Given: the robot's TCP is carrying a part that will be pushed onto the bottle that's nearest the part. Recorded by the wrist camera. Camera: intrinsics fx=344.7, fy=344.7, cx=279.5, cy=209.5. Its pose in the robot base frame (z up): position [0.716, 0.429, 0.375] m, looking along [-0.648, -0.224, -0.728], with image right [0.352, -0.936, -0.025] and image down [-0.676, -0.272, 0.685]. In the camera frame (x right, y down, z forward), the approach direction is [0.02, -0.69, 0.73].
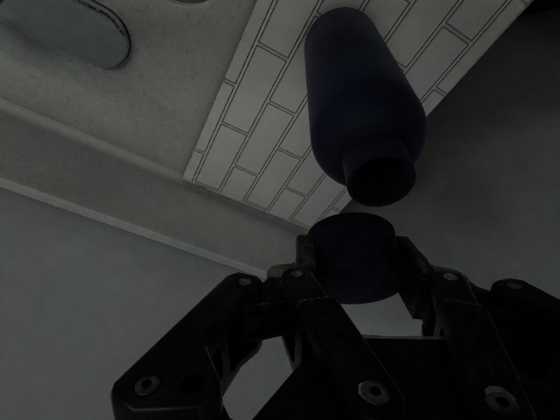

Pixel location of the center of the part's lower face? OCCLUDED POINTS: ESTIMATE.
[349, 235]

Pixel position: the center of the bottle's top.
[380, 182]

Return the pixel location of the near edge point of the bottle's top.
[376, 155]

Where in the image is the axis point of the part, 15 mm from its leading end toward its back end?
[352, 263]

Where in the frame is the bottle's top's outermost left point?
[347, 190]

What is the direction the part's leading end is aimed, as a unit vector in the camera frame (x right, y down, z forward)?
[0.03, -0.81, 0.58]

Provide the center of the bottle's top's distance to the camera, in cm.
19.5 cm

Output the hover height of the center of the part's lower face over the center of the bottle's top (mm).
31.6 mm

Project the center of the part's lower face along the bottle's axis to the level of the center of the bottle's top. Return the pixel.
[342, 194]

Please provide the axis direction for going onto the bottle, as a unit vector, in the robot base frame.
[0.00, 0.00, -1.00]

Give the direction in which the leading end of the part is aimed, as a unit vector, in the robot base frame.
[0.18, 0.07, -0.98]

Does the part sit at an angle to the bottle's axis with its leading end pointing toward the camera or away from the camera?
Toward

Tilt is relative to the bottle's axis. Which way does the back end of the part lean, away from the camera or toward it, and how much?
Away from the camera, 11 degrees.

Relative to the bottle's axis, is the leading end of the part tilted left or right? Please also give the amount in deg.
Right, 4°

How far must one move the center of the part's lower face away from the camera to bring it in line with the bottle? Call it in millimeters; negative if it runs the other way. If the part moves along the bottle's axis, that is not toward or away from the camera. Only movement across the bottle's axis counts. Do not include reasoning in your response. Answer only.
-2.1

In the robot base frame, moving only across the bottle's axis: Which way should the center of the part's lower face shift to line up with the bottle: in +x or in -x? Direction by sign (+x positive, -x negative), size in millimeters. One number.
15.1
